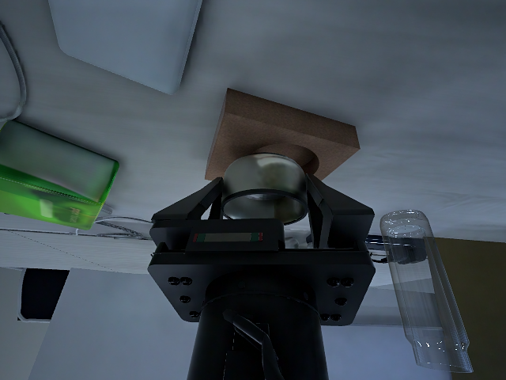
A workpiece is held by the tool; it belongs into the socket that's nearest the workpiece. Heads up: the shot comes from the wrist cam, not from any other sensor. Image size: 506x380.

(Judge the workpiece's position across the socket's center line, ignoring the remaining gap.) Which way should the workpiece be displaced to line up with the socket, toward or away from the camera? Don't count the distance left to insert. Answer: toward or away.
away

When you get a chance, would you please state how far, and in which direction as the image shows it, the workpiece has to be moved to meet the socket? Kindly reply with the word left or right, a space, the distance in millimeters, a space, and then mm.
right 15.6 mm

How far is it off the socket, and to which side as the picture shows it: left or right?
15.6 mm to the left

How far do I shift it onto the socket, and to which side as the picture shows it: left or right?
15.6 mm to the right
